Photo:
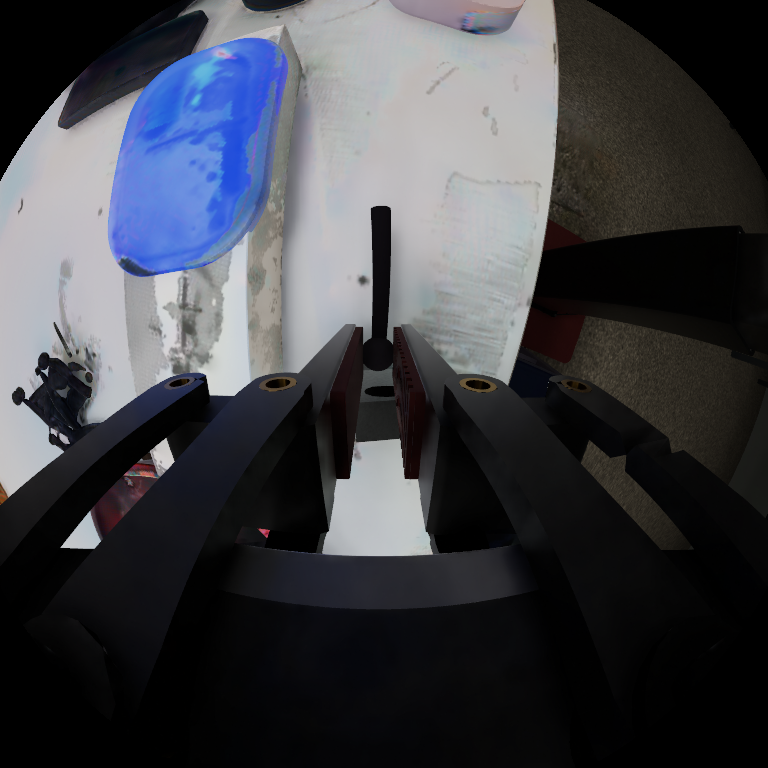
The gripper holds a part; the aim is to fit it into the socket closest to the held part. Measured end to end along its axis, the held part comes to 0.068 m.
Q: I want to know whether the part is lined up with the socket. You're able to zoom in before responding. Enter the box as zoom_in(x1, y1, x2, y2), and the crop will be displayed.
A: zoom_in(290, 210, 530, 450)
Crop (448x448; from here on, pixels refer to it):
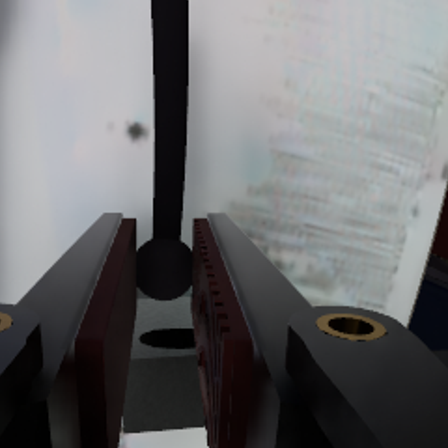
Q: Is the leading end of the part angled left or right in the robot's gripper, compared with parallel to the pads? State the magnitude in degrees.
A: 0°
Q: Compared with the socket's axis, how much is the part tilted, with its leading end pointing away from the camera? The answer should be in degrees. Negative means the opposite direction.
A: 1
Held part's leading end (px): (164, 300)
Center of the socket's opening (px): (179, 338)
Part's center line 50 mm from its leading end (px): (165, 73)
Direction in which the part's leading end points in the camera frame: [-0.01, 0.95, 0.31]
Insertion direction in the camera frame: [0.01, 0.96, 0.29]
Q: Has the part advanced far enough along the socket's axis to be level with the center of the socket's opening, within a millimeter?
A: No
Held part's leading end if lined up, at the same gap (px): (179, 298)
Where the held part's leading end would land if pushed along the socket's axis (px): (165, 340)
